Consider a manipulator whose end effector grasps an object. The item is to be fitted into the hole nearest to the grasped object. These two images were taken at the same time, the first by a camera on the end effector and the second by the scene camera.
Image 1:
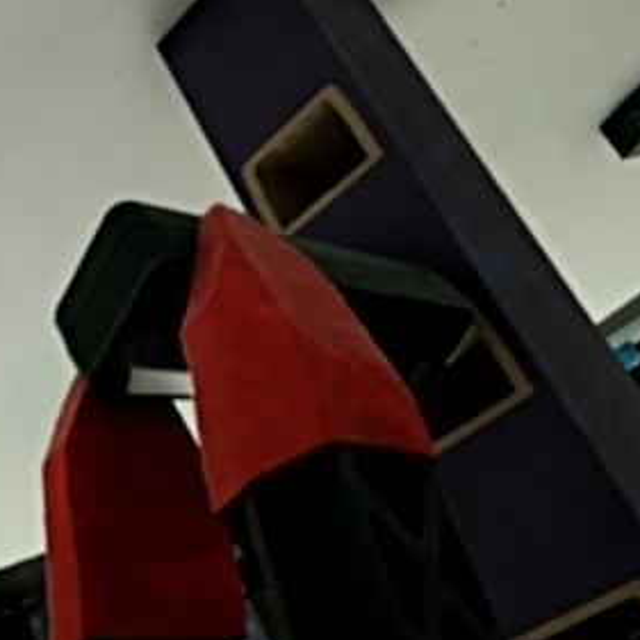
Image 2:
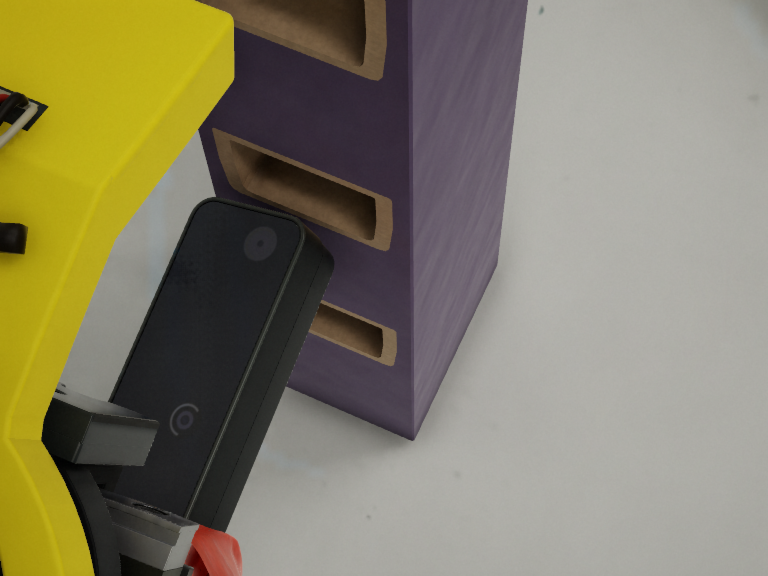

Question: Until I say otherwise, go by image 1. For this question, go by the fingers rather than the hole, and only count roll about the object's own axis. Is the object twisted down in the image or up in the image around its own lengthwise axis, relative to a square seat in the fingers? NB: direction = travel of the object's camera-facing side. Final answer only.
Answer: Up
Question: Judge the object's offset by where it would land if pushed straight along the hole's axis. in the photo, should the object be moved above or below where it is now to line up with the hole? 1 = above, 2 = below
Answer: 2
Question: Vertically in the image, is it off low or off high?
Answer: High
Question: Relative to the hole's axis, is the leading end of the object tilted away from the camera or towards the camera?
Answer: Towards
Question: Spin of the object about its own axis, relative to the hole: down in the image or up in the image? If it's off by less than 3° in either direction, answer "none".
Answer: Up
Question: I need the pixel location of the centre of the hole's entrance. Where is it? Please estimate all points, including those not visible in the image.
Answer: [437, 386]
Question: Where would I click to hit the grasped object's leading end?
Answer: [425, 335]
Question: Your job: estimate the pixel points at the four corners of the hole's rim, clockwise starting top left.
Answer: [367, 382], [466, 311], [515, 390], [410, 458]
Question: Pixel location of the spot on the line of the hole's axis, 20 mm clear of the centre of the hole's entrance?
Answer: [395, 394]
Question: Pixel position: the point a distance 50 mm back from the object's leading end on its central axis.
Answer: [271, 315]
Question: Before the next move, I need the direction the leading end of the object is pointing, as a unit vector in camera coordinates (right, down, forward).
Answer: [0.67, 0.16, 0.72]
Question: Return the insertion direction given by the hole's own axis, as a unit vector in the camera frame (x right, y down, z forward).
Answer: [0.58, 0.06, 0.81]
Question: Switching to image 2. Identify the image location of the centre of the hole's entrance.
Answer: [305, 192]
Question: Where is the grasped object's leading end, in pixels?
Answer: [273, 222]
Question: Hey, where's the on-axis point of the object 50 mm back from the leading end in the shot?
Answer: [175, 452]
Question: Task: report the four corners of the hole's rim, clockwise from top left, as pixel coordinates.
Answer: [229, 139], [375, 198], [377, 244], [240, 188]
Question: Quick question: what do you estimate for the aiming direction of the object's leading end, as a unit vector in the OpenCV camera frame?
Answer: [0.37, -0.91, 0.21]
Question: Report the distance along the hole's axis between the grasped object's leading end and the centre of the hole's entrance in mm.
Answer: 4.2 mm
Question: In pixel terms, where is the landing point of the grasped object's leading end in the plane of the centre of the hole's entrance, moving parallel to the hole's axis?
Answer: [282, 205]
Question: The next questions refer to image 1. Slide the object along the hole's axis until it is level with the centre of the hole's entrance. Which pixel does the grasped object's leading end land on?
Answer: [434, 334]
